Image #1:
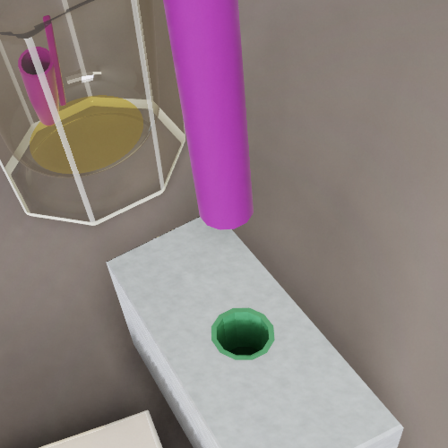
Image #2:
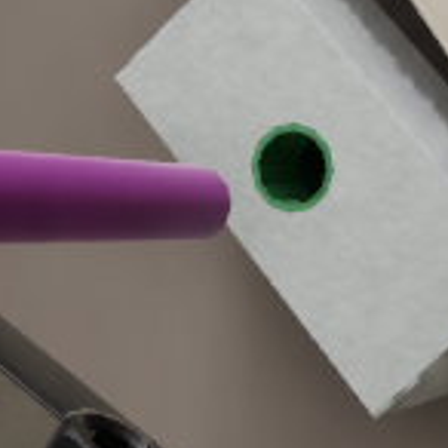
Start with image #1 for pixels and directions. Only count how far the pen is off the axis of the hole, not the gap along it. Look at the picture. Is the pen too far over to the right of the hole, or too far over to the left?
left
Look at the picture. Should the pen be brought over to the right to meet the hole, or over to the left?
right
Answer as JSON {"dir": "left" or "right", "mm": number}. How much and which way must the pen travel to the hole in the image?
{"dir": "right", "mm": 1}
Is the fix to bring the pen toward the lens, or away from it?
Toward the lens, 5 mm.
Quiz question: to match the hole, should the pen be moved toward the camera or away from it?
Toward it
